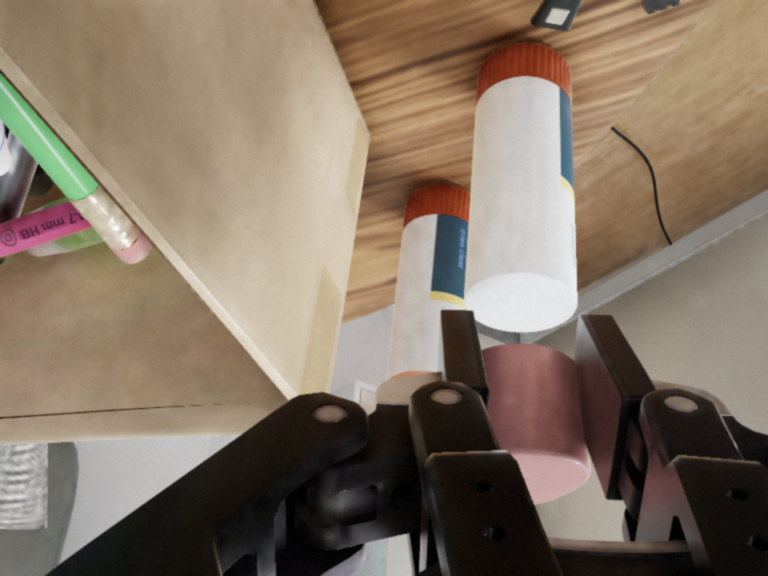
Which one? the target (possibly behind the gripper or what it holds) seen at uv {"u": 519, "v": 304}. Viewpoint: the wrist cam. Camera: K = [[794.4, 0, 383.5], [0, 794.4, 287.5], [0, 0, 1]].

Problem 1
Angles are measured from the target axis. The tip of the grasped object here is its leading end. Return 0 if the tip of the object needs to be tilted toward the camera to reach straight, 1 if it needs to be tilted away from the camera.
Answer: 0
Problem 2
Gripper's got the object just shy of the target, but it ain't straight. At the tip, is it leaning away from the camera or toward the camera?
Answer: Away
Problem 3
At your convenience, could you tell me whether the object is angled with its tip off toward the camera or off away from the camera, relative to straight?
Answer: Away
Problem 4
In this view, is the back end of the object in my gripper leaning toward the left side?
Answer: No
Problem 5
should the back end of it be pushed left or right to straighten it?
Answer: left
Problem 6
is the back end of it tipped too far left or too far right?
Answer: right
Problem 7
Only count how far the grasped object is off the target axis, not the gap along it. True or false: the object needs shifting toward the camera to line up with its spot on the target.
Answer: False
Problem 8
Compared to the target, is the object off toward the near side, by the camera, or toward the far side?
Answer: Toward the near side, 2.8 mm.
